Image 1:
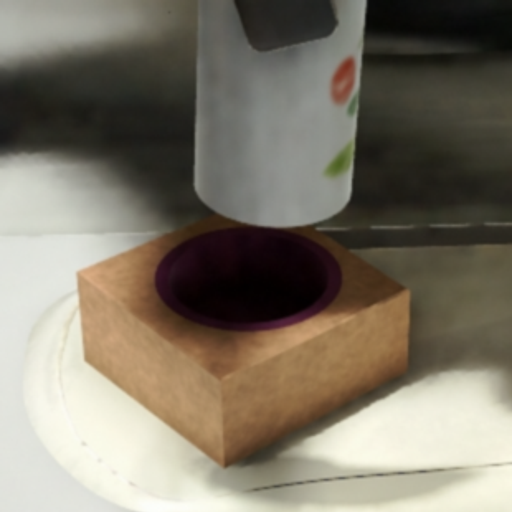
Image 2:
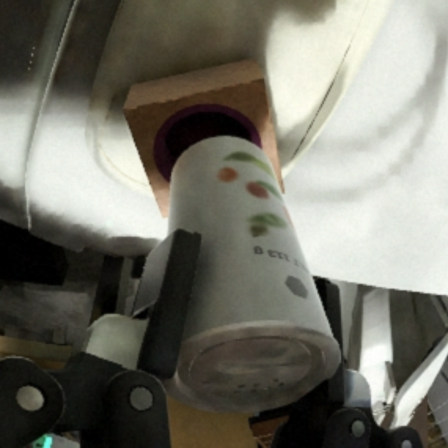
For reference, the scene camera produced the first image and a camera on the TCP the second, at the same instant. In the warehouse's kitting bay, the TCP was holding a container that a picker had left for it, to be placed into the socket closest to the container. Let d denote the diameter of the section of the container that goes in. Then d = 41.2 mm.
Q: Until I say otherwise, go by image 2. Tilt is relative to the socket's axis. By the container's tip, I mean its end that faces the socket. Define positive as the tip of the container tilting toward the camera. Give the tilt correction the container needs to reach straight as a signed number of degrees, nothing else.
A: 3

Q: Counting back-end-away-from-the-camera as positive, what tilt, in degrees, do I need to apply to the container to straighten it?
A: 3 degrees

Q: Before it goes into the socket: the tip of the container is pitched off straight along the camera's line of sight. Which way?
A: Away from the lens

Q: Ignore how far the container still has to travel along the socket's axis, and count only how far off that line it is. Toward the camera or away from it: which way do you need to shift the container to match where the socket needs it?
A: Away

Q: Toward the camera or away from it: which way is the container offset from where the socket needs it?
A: Toward

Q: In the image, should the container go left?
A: Yes

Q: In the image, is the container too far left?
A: No

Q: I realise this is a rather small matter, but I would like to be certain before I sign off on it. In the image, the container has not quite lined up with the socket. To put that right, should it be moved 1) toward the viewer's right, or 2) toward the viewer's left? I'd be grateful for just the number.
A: 2
